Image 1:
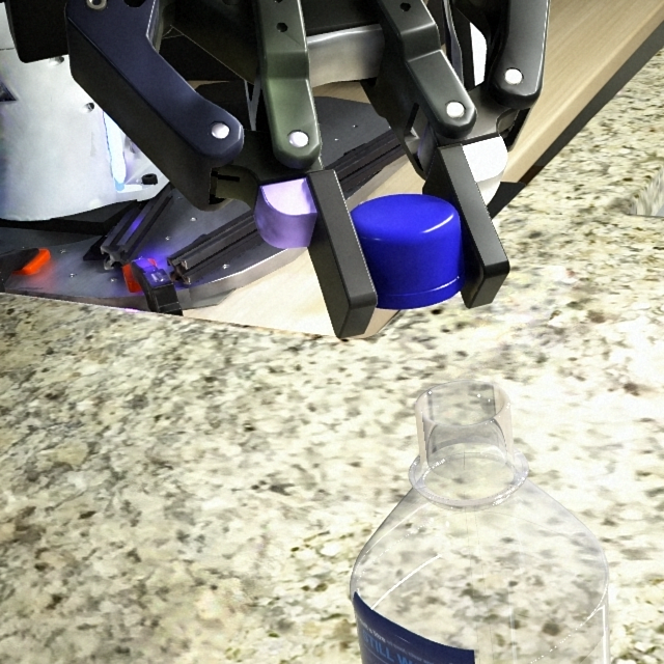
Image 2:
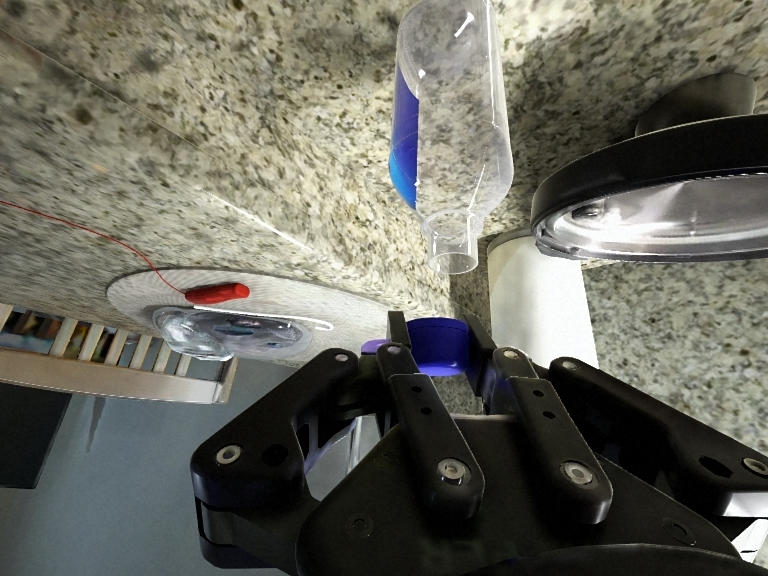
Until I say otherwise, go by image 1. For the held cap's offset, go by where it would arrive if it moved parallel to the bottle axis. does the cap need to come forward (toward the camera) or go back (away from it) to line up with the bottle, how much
forward, 1.2 mm

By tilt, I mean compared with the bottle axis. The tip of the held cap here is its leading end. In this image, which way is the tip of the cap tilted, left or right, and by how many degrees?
Left, 1.7 degrees

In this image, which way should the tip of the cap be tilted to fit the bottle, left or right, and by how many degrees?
Right, 1.7 degrees

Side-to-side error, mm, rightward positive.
-11.3 mm
